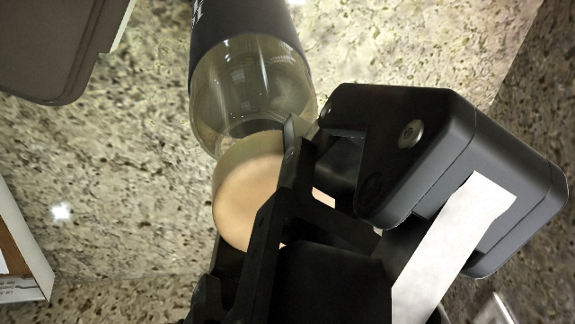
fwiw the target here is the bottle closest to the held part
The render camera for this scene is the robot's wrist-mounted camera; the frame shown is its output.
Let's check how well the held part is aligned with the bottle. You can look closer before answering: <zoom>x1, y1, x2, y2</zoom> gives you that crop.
<zoom>180, 60, 370, 250</zoom>
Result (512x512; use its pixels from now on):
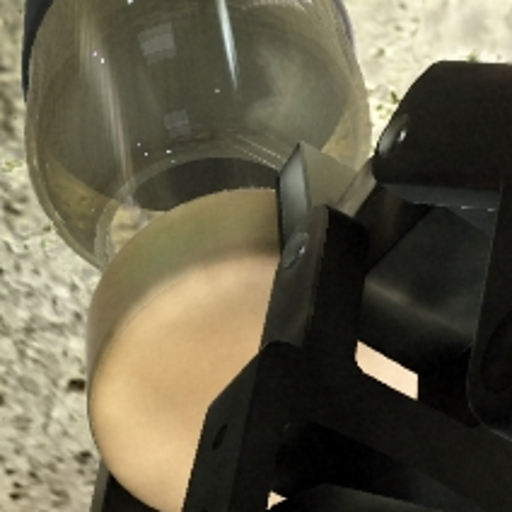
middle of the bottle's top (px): (214, 245)
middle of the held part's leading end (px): (241, 325)
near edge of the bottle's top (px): (199, 148)
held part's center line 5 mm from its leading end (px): (246, 342)
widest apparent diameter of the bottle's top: 238 px
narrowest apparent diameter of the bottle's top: 181 px
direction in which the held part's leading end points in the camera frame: [-0.19, -0.50, 0.84]
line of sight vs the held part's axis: 34°
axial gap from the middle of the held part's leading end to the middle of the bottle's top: 19 mm
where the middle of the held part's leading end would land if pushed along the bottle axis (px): (229, 247)
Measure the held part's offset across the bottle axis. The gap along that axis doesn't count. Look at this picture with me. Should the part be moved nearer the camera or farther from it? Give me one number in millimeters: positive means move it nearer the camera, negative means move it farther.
+1 mm
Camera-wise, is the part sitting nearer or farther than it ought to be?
farther
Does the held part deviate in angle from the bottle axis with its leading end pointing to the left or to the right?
left
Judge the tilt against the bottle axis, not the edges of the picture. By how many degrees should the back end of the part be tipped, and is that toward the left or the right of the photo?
3°, toward the left.
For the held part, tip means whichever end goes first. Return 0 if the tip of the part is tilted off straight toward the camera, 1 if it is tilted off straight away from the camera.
1
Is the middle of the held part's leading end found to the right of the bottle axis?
yes
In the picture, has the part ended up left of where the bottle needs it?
No
